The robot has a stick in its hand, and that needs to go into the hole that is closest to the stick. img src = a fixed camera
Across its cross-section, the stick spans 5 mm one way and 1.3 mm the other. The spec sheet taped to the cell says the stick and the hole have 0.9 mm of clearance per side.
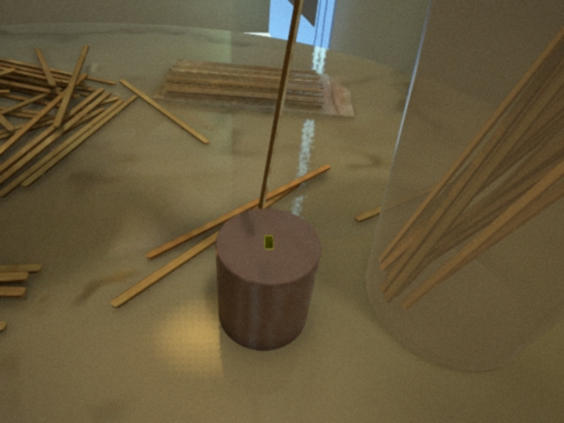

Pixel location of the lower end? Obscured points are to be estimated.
(261, 207)

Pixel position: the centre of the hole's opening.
(268, 242)

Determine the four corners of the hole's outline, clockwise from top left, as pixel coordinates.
(264, 235), (272, 235), (273, 248), (265, 248)

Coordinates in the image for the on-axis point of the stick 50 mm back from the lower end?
(286, 68)

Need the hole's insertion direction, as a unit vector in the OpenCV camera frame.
[-0.08, 0.75, 0.65]

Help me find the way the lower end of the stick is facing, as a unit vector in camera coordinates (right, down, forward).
[-0.17, 0.75, 0.64]

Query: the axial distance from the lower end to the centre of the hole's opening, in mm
17.3 mm

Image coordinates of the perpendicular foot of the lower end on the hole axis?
(271, 208)

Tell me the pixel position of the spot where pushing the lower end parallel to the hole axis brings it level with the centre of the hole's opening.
(259, 241)

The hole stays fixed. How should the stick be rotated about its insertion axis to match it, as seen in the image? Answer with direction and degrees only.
counterclockwise 17.7 degrees

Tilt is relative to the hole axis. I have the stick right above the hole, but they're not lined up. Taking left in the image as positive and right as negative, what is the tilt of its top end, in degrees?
-5.2°

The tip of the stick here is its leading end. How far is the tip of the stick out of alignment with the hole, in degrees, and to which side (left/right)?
5.2 degrees, left
